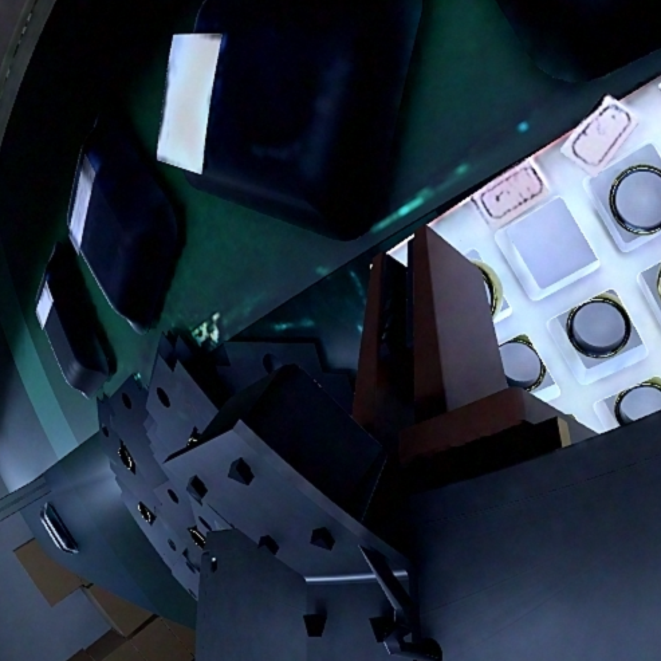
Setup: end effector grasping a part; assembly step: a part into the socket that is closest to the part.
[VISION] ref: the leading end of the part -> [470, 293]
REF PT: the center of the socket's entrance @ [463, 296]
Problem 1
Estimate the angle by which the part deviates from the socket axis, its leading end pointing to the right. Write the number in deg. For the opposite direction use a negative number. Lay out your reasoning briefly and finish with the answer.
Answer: Leading end at [470, 293]
10 mm back along its center line: [457, 299]
If it were straight, that would be at [458, 301]
The difference has a component of 1.0 px to the left
At about 3.03 px/mm, that's 1.0 / 3.03 = 0.3 mm
Its rear end leans asin(0.3 / 10) = 2° that way, so its leading end points to the right
=> 2

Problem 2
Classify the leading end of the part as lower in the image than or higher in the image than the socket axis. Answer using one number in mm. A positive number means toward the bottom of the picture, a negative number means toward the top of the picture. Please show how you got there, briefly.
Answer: Leading end at [470, 293], socket at [463, 296]
Gap along the axis ≈ 14.3 mm
Pushed straight in, it lands at [484, 282]
Its miss has a component of 16.1 px toward the top of the picture
Scale that way ≈ 2.67 px/mm
Offset = 16.1 / 2.67 = 6.0 mm
=> -6.0

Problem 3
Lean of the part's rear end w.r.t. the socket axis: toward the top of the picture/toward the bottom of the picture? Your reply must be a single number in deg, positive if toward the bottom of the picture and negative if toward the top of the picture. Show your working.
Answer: Leading end at [470, 293]
10 mm back along its center line: [457, 299]
If it were straight, that would be at [458, 301]
The difference has a component of 2.4 px toward the top of the picture
At about 3.09 px/mm, that's 2.4 / 3.09 = 0.8 mm
Its rear end leans asin(0.8 / 10) = 5° that way, so its leading end points toward the bottom of the picture
=> -5
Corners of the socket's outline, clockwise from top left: [416, 281], [473, 246], [513, 312], [454, 342]
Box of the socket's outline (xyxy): [416, 246, 513, 342]
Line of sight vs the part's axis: 25°
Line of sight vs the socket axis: 27°
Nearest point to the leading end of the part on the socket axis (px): [448, 307]
